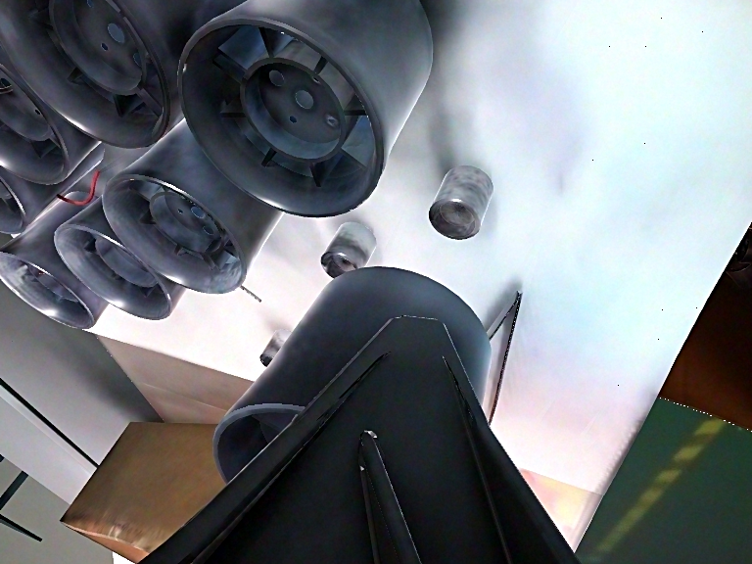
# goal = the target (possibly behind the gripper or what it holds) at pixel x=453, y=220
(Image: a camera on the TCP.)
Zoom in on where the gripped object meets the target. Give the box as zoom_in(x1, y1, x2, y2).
zoom_in(280, 130, 580, 430)
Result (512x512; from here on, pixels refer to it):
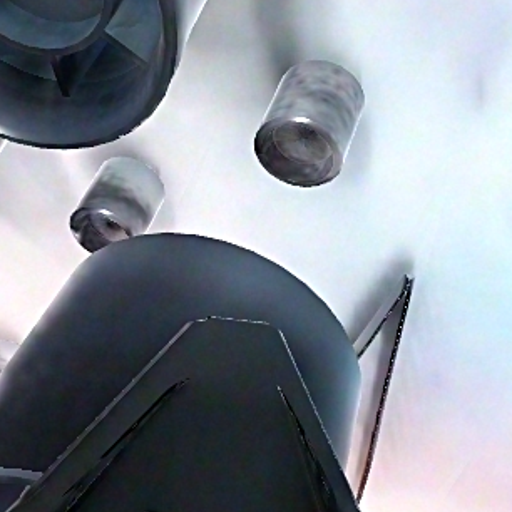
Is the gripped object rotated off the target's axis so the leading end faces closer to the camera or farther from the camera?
Farther
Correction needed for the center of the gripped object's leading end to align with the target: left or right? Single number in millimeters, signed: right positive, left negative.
1.0
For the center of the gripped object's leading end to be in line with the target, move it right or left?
Right
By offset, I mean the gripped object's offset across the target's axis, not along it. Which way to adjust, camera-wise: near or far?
Near.
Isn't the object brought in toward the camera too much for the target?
No
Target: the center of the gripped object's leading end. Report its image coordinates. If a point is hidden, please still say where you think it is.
(202, 362)
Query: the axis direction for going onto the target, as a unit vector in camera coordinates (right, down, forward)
[0.36, -0.71, 0.61]
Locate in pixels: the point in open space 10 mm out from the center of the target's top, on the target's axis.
(282, 189)
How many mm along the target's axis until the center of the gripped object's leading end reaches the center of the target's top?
49.4 mm
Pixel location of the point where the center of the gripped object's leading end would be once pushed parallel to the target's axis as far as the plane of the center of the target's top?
(284, 168)
